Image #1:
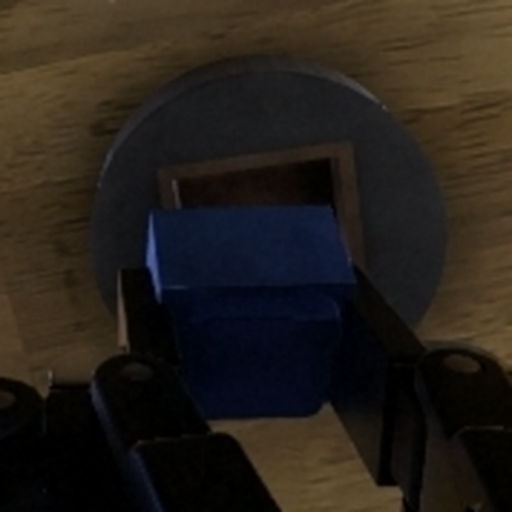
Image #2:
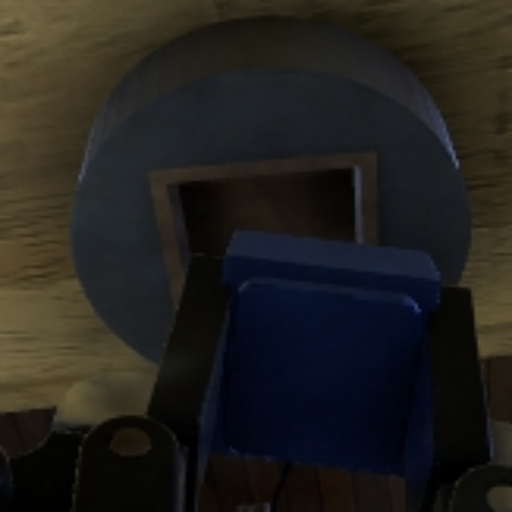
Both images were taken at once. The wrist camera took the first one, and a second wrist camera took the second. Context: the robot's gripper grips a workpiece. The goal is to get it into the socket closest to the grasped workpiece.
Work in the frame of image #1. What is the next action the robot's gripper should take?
Tilt the workpiece's tail end 24 degrees nearer to the camera, pivoting on its leading end. Turn it 11 degrees anticlockwise, as seen from its tail end. Shift the workpiece 7.3 mm to the right and 3.6 mm further from the camera. Then slide it straight in.
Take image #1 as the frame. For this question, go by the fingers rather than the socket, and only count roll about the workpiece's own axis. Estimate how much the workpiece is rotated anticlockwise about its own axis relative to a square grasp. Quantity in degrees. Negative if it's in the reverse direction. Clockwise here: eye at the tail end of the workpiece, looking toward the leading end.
1
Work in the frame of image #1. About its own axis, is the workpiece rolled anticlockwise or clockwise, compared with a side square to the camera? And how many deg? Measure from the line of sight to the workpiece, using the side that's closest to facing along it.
clockwise, 14 degrees
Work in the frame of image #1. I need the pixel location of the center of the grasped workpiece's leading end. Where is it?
(231, 269)
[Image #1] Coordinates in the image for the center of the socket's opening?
(265, 244)
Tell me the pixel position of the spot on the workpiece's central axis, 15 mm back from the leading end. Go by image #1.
(245, 331)
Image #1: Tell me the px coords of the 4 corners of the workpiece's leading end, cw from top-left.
(150, 207), (330, 204), (304, 324), (143, 328)
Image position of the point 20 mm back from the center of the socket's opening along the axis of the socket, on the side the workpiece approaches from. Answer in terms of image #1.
(274, 282)
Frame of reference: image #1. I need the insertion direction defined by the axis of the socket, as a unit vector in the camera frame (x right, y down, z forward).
[0.10, -0.25, 0.96]
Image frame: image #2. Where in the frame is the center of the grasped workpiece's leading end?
(319, 331)
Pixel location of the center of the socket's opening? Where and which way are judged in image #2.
(270, 252)
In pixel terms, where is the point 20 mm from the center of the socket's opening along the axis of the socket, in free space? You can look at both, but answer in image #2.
(274, 324)
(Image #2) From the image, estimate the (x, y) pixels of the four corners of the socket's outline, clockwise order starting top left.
(166, 183), (360, 166), (364, 314), (192, 328)
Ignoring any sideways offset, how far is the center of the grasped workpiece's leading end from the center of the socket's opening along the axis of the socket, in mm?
19.1 mm
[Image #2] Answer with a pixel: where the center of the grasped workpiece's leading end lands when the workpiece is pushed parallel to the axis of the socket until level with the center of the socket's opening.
(312, 263)
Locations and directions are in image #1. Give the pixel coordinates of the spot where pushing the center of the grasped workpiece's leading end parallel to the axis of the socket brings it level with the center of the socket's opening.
(226, 234)
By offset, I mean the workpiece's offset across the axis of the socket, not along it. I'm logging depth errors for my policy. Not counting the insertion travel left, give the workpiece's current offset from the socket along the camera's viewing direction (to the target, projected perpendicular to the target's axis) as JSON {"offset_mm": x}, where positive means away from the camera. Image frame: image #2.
{"offset_mm": 3.2}
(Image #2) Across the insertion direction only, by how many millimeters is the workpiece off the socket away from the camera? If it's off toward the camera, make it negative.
+3.2 mm
